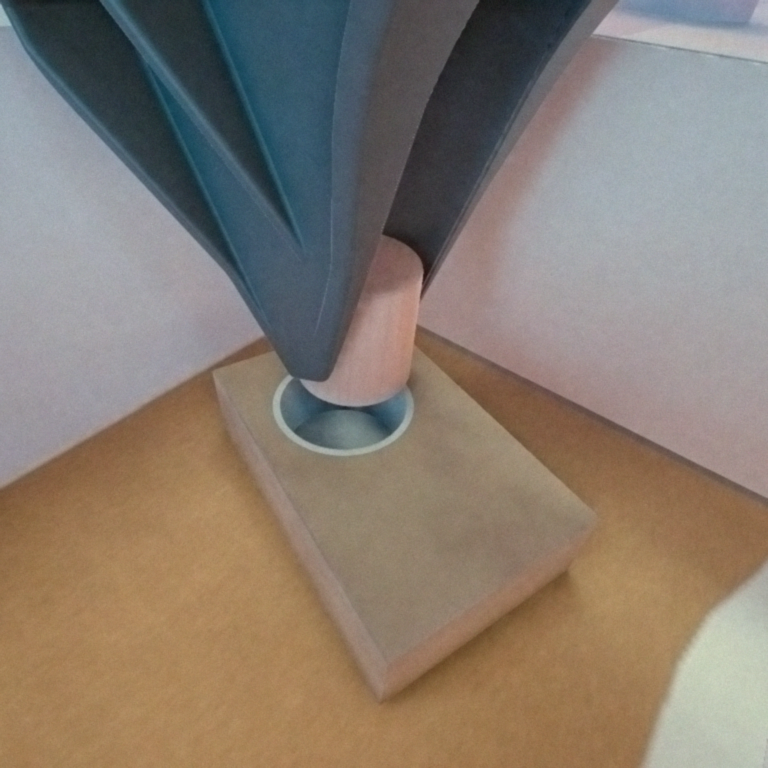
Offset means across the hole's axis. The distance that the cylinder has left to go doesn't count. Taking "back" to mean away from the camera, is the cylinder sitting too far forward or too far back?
too far back
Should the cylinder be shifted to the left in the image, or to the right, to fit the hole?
It should be shifted to the left.
